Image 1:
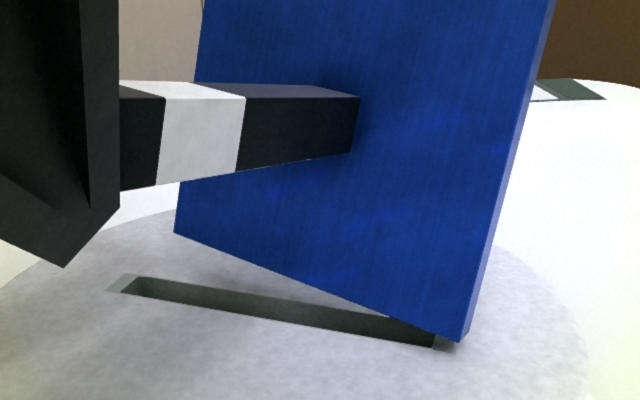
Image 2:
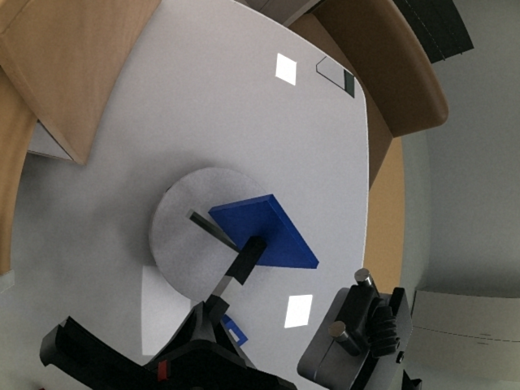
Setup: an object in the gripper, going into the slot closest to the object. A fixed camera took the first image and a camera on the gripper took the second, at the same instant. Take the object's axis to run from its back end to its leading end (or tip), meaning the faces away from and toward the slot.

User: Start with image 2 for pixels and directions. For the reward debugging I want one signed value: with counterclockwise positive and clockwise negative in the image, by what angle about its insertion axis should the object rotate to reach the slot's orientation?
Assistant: 11°
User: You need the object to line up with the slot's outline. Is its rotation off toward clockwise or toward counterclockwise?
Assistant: It's off toward clockwise.
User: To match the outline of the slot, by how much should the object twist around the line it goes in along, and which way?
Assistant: Anticlockwise, 11°.
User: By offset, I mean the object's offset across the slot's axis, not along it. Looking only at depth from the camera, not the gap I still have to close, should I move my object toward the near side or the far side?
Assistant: Toward the near side.
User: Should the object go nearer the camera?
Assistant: Yes
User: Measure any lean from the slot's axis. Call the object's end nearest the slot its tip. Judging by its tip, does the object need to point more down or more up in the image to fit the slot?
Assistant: up
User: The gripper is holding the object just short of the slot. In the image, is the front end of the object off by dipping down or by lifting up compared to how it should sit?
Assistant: down
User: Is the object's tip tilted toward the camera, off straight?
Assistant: Yes.
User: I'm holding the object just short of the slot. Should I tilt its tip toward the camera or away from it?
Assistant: Away from the camera.
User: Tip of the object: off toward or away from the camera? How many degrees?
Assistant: Toward, 12°
